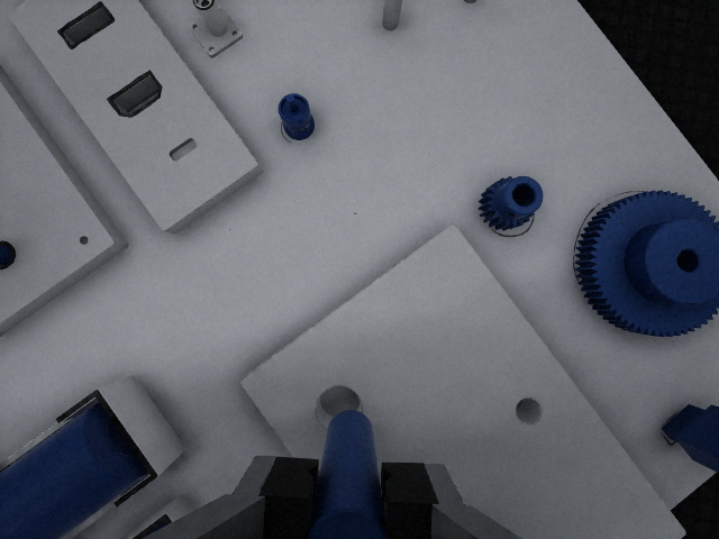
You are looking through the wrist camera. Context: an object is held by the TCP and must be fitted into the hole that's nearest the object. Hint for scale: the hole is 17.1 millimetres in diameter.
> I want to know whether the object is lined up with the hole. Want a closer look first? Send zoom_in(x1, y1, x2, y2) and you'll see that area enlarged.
zoom_in(240, 269, 510, 539)
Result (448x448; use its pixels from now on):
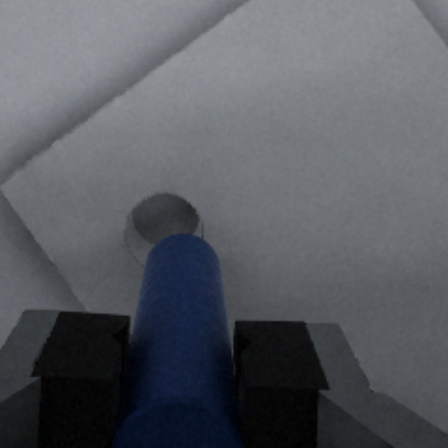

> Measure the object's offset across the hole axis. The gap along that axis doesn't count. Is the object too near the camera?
No

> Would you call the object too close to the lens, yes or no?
No
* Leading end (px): (182, 271)
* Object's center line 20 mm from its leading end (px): (180, 326)
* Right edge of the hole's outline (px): (202, 234)
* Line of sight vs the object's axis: 23.6°
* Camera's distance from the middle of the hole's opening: 13.7 cm
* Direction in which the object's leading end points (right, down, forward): [-0.01, 0.05, 1.00]
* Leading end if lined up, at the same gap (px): (160, 263)
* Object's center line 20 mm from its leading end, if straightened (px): (181, 326)
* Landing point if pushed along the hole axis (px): (182, 240)
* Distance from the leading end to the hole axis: 4.6 mm
